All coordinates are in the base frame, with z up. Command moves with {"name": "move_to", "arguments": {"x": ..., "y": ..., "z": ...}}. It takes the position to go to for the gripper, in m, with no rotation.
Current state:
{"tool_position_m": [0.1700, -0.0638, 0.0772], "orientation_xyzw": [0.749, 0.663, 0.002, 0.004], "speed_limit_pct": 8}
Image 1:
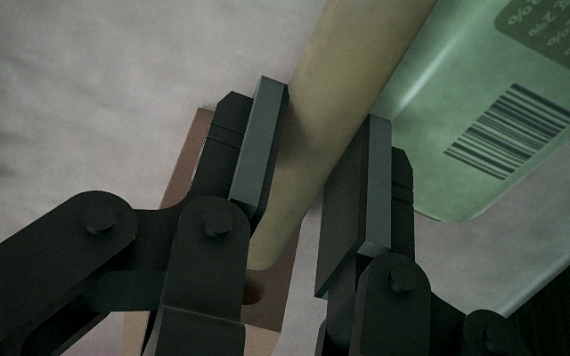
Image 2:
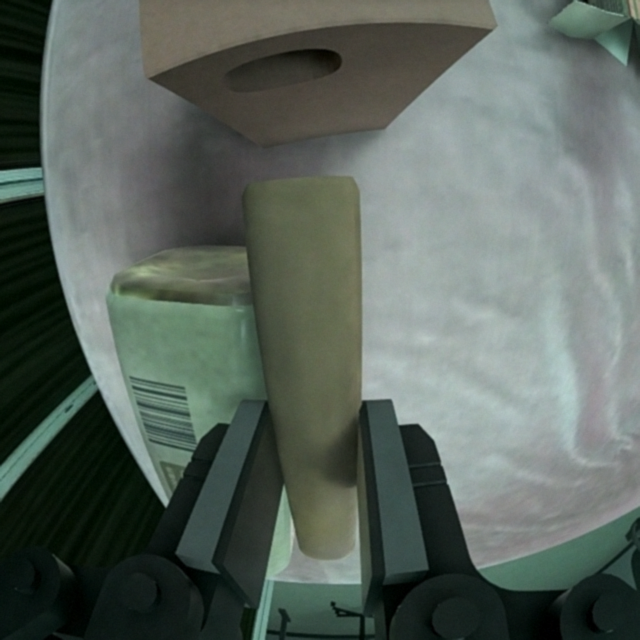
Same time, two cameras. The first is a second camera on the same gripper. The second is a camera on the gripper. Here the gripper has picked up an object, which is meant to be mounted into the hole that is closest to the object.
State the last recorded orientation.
[0.749, 0.663, 0.002, 0.004]
